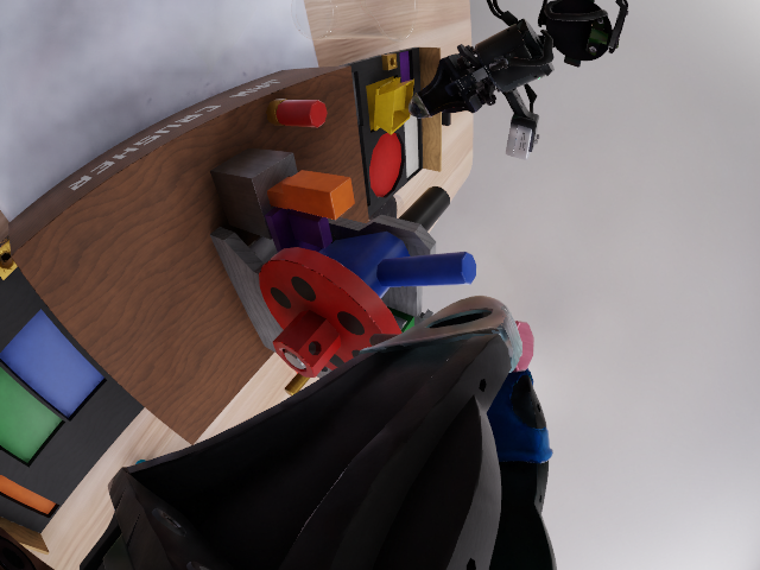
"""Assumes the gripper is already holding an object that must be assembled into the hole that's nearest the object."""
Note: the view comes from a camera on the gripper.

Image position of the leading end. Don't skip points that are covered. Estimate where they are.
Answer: (372, 340)

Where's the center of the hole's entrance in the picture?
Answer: (315, 348)

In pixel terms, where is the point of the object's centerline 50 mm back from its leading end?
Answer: (496, 345)

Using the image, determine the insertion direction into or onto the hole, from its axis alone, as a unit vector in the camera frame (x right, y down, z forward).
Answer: [-0.63, 0.18, 0.75]

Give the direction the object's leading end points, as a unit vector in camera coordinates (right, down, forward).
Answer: [-0.63, 0.09, 0.77]

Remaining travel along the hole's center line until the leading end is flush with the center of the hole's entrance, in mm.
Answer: 29 mm

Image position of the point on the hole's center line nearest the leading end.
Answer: (356, 345)

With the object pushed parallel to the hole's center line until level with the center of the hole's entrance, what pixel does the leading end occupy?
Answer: (329, 344)

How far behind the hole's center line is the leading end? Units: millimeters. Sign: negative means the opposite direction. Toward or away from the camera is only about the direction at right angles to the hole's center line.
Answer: 7

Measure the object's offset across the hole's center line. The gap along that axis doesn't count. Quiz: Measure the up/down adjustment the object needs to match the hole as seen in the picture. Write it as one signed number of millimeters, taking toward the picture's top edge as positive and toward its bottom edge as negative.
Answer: -1 mm

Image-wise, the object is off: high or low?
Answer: High

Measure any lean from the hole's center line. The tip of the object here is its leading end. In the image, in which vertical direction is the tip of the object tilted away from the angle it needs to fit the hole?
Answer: Up

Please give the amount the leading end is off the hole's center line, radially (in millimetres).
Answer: 7 mm
